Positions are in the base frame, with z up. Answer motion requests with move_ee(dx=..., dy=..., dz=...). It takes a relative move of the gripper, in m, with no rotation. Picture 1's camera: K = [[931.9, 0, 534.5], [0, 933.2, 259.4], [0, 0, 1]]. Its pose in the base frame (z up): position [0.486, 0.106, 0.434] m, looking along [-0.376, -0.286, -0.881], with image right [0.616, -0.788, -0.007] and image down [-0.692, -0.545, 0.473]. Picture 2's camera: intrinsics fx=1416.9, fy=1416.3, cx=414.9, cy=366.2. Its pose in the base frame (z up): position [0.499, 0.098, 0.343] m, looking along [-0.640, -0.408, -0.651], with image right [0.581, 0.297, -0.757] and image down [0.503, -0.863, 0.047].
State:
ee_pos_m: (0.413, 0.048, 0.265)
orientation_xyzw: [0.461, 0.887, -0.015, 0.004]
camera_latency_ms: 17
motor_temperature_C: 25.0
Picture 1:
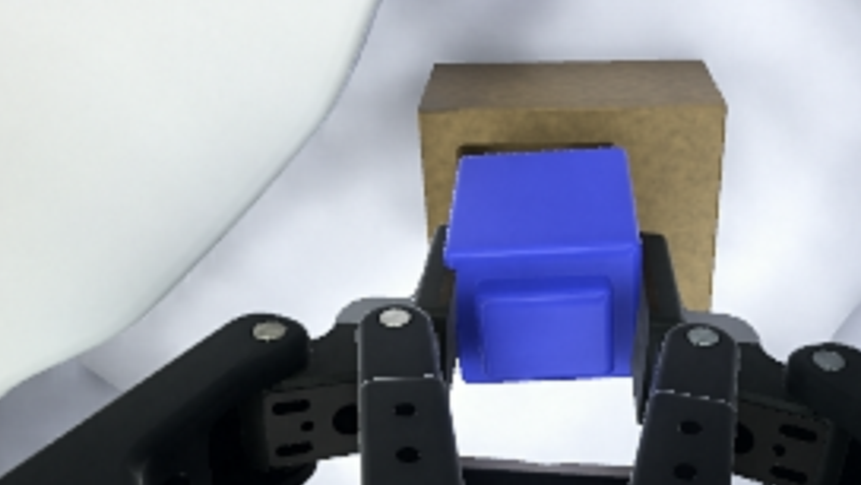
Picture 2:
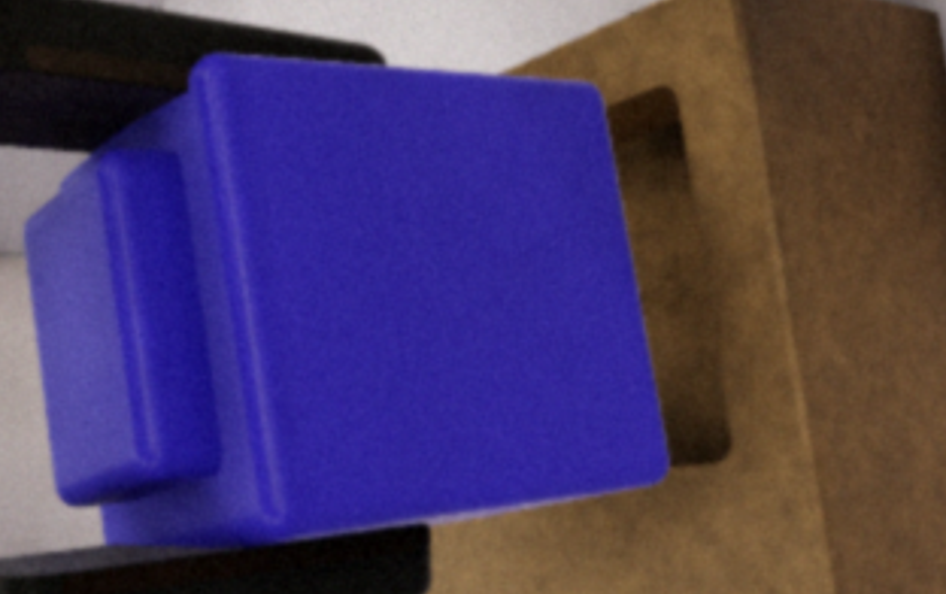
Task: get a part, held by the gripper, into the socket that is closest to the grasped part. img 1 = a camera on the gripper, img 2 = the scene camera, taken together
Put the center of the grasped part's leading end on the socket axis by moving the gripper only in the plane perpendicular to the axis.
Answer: move_ee(dx=-0.005, dy=-0.001, dz=0.000)

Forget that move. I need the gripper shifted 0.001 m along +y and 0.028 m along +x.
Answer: move_ee(dx=0.028, dy=0.001, dz=0.000)

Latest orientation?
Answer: [0.461, 0.887, -0.015, 0.004]
